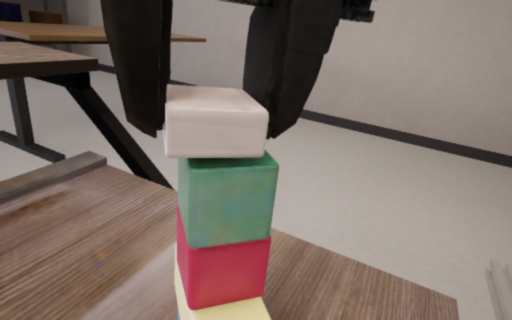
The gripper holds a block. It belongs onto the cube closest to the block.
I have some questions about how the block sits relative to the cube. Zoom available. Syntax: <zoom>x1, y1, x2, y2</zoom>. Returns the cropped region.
<zoom>100, 30, 310, 240</zoom>
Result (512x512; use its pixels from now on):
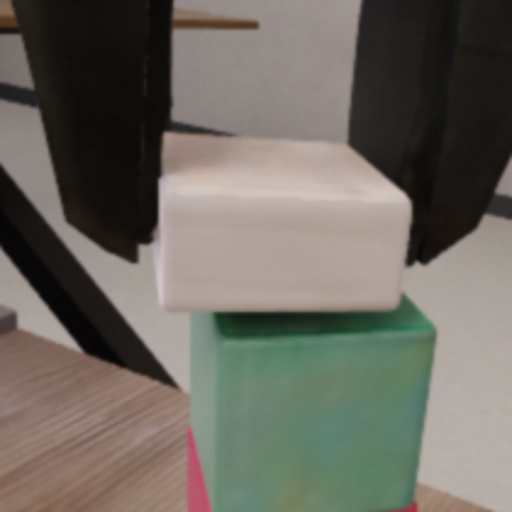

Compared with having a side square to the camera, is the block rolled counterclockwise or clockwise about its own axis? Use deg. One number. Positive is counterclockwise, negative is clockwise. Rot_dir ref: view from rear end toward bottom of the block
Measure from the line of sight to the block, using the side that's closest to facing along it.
+11

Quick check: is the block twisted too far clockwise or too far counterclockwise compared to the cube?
clockwise

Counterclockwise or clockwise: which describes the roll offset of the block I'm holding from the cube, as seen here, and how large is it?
Clockwise, 2°.

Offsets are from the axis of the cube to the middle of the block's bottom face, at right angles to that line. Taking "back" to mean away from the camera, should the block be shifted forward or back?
back

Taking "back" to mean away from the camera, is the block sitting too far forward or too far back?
too far forward

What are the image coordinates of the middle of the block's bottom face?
(264, 271)

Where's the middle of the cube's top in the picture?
(307, 289)

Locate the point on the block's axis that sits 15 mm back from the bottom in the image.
(272, 162)

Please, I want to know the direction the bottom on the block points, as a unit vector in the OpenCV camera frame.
[-0.12, 0.91, 0.39]

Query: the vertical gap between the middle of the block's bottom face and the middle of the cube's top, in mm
2.9 mm

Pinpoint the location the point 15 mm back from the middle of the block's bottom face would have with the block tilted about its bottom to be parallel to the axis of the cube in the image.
(271, 162)

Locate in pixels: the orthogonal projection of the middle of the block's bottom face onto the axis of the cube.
(309, 270)

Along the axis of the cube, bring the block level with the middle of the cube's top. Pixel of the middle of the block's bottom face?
(263, 290)

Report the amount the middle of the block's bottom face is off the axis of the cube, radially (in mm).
6.3 mm
